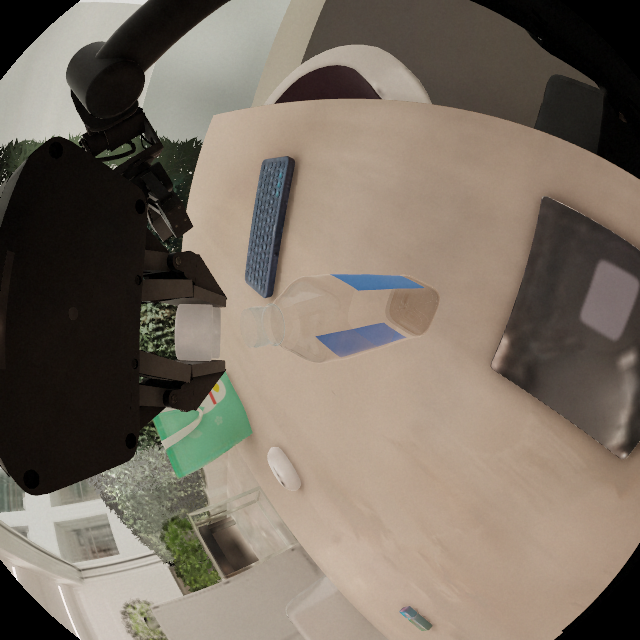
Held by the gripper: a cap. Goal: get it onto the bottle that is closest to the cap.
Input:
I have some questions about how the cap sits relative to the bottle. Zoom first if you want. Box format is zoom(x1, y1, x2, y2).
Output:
zoom(120, 250, 290, 420)
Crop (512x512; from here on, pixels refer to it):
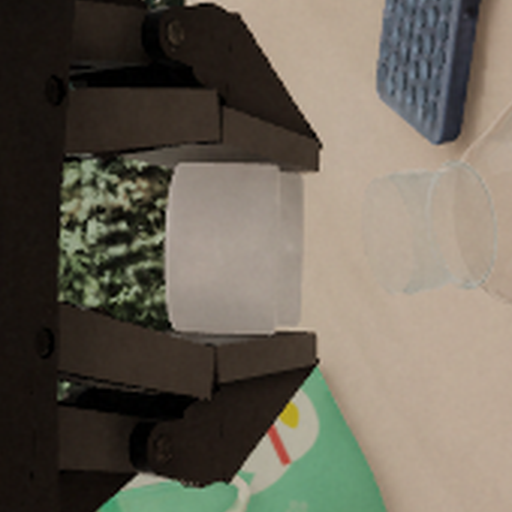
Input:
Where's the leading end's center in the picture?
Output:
x=299, y=250
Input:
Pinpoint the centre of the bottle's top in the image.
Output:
x=394, y=234
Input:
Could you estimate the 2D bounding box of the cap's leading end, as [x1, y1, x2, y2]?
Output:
[295, 173, 303, 326]
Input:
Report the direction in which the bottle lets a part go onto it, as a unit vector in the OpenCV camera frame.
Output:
[0.76, -0.12, 0.64]
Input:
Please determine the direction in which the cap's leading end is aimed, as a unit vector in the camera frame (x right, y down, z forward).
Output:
[0.92, 0.04, 0.40]
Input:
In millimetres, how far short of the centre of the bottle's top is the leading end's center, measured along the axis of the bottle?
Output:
24.5 mm
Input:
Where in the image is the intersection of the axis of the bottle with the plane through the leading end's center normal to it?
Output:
x=286, y=250
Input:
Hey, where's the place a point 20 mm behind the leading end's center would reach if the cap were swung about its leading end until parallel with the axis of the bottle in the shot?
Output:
x=199, y=265
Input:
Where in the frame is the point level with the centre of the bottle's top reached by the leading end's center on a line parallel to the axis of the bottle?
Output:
x=411, y=233
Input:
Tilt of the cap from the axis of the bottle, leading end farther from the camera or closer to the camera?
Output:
closer
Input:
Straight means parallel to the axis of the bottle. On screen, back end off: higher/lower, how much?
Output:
Higher, 9.8°
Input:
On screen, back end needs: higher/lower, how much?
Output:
Lower, 9.8°
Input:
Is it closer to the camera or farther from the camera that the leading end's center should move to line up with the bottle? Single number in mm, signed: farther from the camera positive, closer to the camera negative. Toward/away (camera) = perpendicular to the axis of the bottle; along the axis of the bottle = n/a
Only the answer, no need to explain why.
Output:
8.0
